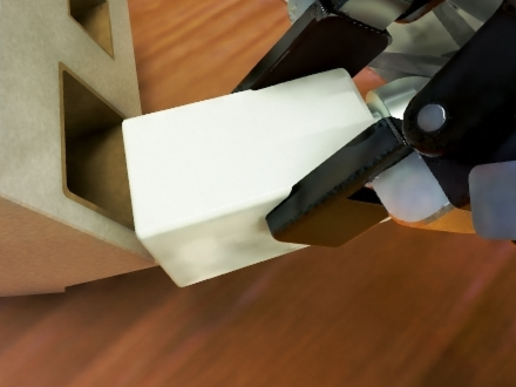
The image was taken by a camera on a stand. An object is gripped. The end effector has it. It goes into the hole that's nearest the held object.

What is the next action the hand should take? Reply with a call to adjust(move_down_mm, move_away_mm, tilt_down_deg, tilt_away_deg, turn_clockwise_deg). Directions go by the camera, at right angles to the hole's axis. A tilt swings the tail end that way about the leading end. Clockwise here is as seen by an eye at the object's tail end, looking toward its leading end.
adjust(-18.4, 0.8, -1, -10, -8)
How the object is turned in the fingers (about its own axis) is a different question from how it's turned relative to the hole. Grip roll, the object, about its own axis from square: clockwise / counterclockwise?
Clockwise
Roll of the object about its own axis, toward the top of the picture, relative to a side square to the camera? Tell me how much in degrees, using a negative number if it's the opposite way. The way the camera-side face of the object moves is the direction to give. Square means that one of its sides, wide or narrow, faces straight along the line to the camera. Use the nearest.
31
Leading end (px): (149,205)
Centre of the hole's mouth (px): (101,149)
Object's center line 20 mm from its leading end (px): (221,184)
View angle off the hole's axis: 64°
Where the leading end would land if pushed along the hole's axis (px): (119,213)
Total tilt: 10°
